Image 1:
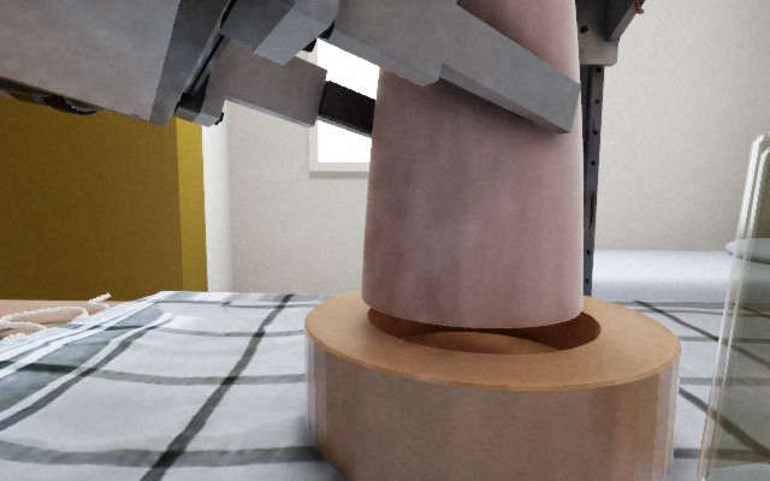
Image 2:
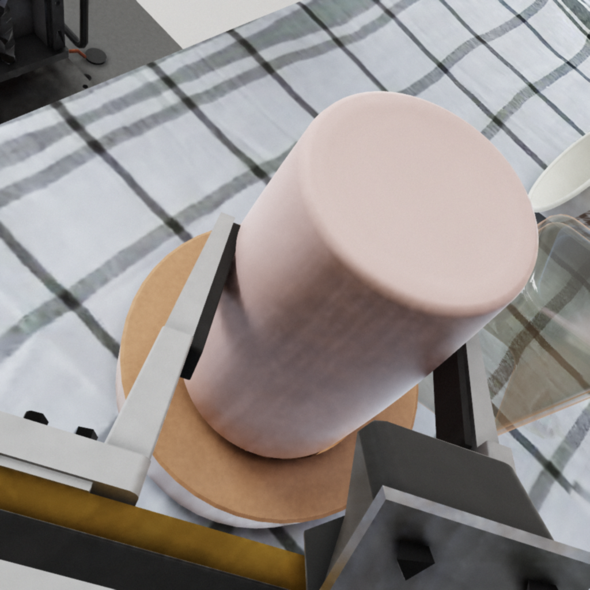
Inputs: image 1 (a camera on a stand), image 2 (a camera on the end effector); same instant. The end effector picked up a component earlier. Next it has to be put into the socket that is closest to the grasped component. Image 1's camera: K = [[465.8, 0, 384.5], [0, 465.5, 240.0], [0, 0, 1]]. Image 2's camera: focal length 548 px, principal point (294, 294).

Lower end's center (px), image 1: (467, 299)
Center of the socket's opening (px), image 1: (478, 314)
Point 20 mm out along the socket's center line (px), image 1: (480, 259)
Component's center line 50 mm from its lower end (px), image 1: (472, 156)
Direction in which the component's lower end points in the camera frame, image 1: [-0.02, 1.00, 0.10]
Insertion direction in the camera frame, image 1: [-0.01, 0.99, 0.11]
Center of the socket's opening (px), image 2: (282, 355)
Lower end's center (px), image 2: (279, 357)
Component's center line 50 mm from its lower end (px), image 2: (328, 302)
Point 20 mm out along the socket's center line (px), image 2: (299, 338)
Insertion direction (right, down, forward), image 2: [-0.33, 0.41, 0.85]
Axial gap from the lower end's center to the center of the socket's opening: 6 mm
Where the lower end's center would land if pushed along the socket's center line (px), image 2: (275, 362)
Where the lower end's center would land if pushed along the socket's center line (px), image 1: (466, 314)

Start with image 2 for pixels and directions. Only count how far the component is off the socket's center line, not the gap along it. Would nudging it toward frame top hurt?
No

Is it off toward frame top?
No

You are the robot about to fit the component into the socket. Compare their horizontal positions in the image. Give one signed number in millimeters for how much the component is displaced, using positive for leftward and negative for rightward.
+3 mm

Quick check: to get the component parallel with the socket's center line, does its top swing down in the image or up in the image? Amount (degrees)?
Down, 1°

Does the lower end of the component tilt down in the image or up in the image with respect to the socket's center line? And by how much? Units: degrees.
Down, 1°
